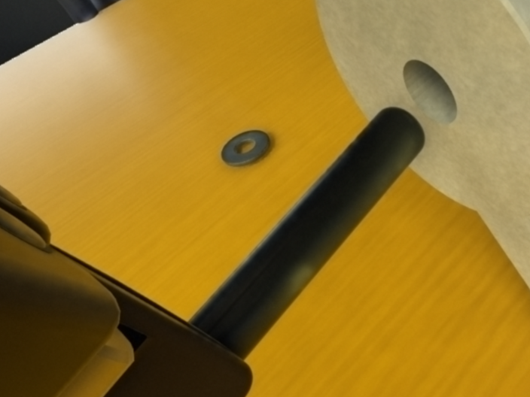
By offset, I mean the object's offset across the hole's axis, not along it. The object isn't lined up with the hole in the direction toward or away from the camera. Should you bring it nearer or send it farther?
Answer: Nearer
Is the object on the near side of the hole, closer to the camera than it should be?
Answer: No
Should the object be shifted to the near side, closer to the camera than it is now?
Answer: Yes
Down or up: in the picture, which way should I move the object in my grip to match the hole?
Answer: up
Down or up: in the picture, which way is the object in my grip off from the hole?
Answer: down
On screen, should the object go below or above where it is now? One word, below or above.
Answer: above
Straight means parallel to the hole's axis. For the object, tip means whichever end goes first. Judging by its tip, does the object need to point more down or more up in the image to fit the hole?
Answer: down
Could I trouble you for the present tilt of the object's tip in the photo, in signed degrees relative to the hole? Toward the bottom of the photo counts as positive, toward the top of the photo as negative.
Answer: -8°
